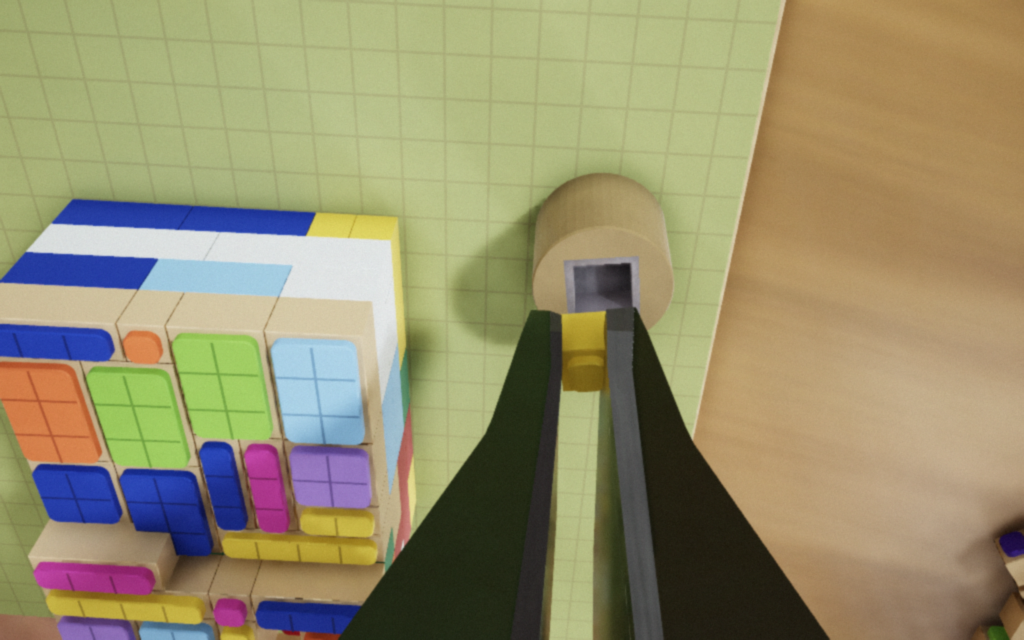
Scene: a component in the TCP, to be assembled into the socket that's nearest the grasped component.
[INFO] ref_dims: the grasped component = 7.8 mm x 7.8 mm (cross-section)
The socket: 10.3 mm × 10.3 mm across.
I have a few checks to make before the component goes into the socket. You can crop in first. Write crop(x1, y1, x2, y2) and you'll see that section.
crop(450, 170, 700, 420)
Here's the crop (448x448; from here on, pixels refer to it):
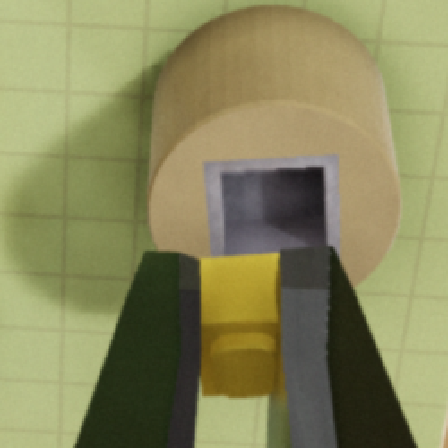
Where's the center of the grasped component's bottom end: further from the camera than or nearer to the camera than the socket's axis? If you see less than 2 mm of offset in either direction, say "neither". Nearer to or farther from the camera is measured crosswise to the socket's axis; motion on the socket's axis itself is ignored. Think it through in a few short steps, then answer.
Leading end at [243, 291], socket at [273, 213]
Gap along the axis ≈ 17.5 mm
Pushed straight in, it lands at [241, 183]
Its miss has a component of 31.7 px nearer to the camera
Scale that way ≈ 8.56 px/mm
Offset = 31.7 / 8.56 = 3.7 mm
Final answer: Nearer
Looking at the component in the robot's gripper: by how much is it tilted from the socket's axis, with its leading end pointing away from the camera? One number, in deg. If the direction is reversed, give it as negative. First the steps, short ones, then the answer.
Leading end at [243, 291]
10 mm back along its center line: [245, 362]
If it were straight, that would be at [245, 363]
The difference has a component of 0.9 px nearer to the camera
At about 9.32 px/mm, that's 0.9 / 9.32 = 0.1 mm
Its back end leans asin(0.1 / 10) = 1° that way, so its leading end points further from the camera
Final answer: 1
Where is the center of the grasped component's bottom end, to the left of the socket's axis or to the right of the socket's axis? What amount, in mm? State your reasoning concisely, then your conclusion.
Leading end at [243, 291], socket at [273, 213]
Gap along the axis ≈ 17.5 mm
Pushed straight in, it lands at [241, 183]
Its miss has a component of 30.8 px to the left
Scale that way ≈ 10.31 px/mm
Offset = 30.8 / 10.31 = 3.0 mm
Final answer: Left, 3.0 mm
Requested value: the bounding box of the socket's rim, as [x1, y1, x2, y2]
[217, 166, 328, 259]
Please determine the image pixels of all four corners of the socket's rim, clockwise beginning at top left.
[217, 172], [325, 166], [328, 254], [224, 259]
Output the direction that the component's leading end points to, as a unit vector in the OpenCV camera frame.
[0.06, -0.58, 0.81]
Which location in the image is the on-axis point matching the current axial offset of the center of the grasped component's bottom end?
[278, 323]
